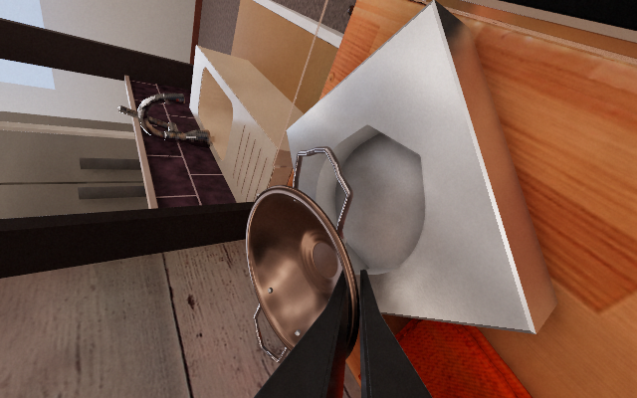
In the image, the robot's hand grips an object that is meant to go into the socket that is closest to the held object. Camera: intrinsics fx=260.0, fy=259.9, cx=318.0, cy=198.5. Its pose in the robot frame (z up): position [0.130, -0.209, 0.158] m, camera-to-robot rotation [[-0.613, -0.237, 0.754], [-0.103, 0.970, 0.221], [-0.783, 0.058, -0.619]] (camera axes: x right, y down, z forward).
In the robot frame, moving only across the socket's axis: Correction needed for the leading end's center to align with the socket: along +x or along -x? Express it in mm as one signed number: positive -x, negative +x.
7.7
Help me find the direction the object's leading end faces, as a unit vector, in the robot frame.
[0.05, -0.08, -1.00]
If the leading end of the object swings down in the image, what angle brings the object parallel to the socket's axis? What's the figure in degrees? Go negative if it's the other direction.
5
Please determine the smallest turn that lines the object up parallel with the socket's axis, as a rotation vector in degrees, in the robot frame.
[4, 3, 0]
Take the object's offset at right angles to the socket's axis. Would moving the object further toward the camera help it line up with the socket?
Yes
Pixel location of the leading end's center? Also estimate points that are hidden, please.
(326, 259)
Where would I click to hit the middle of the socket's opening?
(359, 204)
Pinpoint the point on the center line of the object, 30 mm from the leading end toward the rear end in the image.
(286, 275)
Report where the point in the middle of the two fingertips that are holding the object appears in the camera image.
(355, 278)
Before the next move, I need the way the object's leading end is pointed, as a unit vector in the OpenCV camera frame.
[0.76, -0.15, 0.64]
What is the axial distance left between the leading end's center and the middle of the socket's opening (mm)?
15.1 mm
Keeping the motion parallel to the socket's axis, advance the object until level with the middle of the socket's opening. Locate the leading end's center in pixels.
(343, 255)
